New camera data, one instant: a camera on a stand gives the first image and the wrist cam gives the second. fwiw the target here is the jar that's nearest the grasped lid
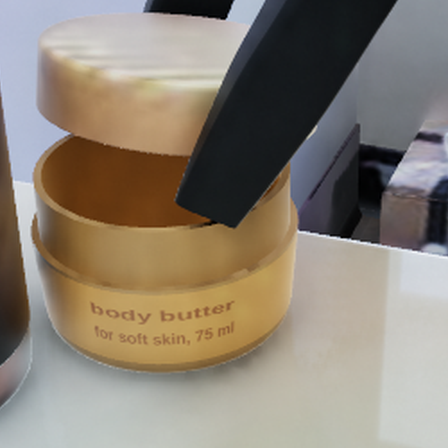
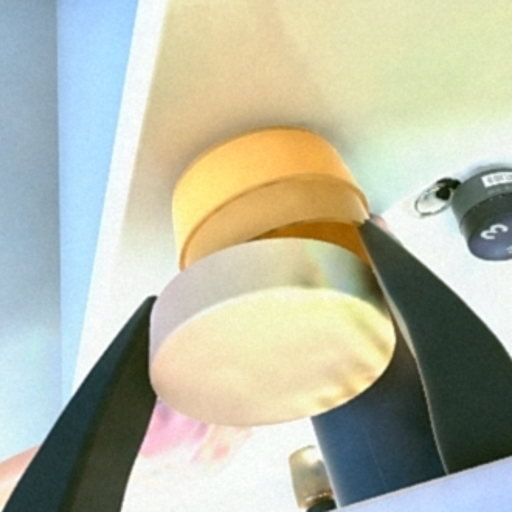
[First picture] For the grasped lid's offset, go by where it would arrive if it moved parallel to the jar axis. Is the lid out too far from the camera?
Yes
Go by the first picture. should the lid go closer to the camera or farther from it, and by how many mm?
closer to the camera, 10.7 mm
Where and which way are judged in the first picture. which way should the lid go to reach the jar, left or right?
left
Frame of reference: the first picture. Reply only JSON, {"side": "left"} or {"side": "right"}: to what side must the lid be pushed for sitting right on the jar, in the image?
{"side": "left"}
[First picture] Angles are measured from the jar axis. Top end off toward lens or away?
away
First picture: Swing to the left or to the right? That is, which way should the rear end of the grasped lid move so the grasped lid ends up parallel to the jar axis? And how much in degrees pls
Left, 7°
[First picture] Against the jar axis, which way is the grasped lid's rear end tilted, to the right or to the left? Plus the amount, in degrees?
Right, 7°
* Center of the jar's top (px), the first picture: (162, 166)
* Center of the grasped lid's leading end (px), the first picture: (178, 110)
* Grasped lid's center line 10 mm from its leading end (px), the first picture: (180, 73)
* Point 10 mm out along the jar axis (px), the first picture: (160, 131)
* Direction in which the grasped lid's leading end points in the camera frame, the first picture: [-0.11, 0.92, 0.39]
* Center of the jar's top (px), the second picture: (291, 280)
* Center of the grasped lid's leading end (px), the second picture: (267, 314)
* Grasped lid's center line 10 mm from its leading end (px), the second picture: (272, 343)
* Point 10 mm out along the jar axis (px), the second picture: (300, 307)
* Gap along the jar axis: 10.5 mm
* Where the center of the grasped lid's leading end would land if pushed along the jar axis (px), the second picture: (258, 284)
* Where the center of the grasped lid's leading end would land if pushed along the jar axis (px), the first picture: (179, 147)
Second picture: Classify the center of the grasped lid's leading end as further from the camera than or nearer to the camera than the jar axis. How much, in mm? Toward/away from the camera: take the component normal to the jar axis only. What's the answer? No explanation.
Nearer, 5.0 mm
